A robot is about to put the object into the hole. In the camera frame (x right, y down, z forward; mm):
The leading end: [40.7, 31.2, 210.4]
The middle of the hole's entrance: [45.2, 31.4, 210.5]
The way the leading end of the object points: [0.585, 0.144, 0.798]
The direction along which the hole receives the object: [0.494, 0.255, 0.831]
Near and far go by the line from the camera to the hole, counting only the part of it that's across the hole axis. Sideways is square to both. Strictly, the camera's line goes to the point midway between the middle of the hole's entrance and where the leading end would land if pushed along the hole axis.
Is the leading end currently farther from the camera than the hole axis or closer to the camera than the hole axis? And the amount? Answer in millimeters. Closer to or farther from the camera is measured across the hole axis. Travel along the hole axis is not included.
3.6 mm farther
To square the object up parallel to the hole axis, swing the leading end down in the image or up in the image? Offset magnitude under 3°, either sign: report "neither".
down
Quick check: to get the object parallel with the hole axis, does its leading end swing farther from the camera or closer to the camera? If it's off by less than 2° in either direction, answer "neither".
farther
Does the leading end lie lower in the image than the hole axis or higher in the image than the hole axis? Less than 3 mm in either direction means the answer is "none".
none
